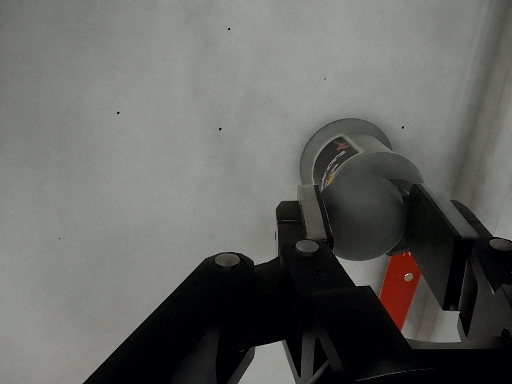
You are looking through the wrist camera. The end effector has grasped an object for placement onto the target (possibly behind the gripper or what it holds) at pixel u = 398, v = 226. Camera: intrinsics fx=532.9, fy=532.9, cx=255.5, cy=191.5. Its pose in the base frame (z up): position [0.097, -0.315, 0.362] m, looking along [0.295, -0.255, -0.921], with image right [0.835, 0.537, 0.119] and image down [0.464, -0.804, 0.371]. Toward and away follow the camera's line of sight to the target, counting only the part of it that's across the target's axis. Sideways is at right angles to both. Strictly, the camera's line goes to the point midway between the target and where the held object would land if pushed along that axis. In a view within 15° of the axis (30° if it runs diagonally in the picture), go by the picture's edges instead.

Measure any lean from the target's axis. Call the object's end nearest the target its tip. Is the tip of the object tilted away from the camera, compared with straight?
No

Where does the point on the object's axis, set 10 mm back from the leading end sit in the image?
(363, 230)

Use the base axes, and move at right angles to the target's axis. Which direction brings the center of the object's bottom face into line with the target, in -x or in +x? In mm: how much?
21 mm +x

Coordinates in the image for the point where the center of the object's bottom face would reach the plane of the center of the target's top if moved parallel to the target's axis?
(350, 202)

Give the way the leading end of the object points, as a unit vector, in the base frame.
[-0.01, 0.21, -0.98]

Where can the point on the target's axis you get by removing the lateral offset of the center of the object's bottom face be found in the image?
(407, 236)

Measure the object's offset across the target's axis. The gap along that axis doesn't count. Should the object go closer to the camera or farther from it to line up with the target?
Farther

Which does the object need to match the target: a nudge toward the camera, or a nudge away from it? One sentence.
It needs a nudge away from the camera.

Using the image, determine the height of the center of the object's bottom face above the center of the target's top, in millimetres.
8

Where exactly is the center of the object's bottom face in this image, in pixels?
(357, 212)

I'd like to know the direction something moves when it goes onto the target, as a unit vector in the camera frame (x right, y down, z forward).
[-0.12, -0.37, 0.92]

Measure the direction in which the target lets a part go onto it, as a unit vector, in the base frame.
[0.00, 0.00, -1.00]

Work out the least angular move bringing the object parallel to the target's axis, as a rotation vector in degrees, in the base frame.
[-12, -1, 0]

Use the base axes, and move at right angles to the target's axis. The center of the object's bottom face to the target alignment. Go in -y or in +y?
+y

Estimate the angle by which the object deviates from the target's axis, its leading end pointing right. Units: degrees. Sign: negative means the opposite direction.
11

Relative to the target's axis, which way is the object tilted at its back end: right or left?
Left

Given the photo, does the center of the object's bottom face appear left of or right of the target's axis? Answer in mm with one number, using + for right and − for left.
-8

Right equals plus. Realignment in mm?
8 mm

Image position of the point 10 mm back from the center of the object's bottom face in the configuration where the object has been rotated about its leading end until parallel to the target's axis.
(367, 225)

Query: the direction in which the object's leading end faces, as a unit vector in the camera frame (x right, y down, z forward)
[-0.02, -0.54, 0.84]

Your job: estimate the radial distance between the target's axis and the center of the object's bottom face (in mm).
21
